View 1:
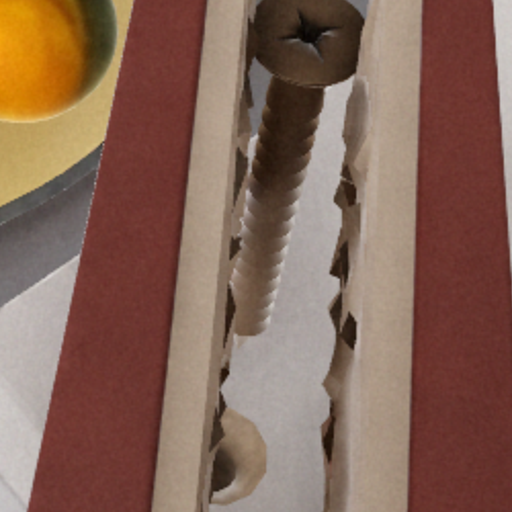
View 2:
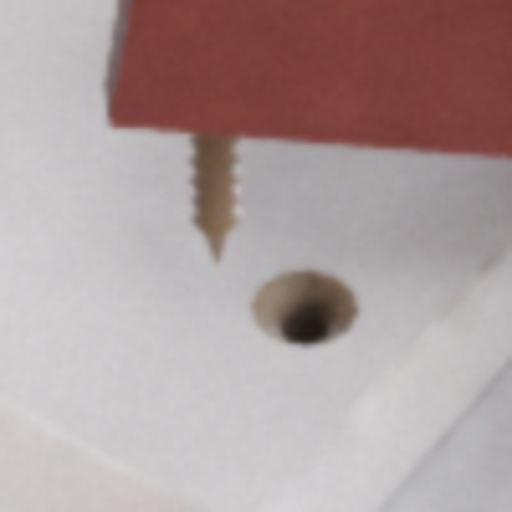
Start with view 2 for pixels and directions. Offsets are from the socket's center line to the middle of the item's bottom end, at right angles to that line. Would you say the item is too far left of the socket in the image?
Yes
